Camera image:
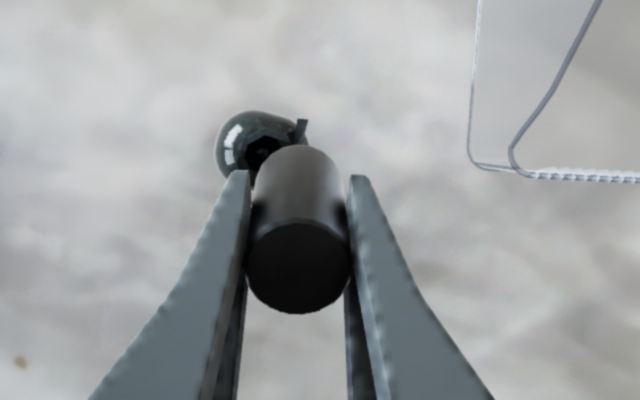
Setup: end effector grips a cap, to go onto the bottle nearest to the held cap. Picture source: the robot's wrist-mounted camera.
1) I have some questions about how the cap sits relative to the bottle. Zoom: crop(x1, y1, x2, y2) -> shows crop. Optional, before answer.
crop(200, 110, 420, 330)
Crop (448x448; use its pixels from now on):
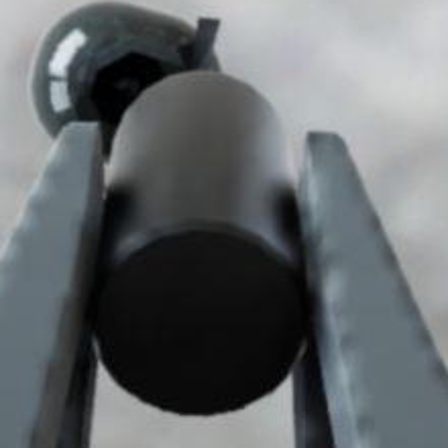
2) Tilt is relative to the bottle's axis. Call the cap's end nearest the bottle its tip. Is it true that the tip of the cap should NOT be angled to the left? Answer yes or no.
no
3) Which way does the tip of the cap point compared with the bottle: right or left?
Right
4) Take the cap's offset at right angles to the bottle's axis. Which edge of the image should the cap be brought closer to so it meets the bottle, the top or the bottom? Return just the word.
top
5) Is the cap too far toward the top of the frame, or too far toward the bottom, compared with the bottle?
Too far toward the bottom
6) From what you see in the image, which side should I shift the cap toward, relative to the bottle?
The left
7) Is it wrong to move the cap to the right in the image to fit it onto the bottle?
Yes
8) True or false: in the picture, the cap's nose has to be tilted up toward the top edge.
False
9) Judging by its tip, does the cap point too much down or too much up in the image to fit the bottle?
up
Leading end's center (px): (201, 155)
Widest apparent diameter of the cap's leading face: 175 px
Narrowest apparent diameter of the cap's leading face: 165 px
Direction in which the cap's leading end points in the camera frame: [-0.03, -0.34, 0.94]
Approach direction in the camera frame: [-0.12, -0.11, 0.99]
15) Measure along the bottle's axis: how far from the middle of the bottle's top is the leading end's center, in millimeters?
Unclear when looking along the axis: about 3 to 20 mm. A side view would settle it.
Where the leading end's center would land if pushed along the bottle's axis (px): (193, 145)
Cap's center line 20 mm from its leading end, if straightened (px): (218, 172)
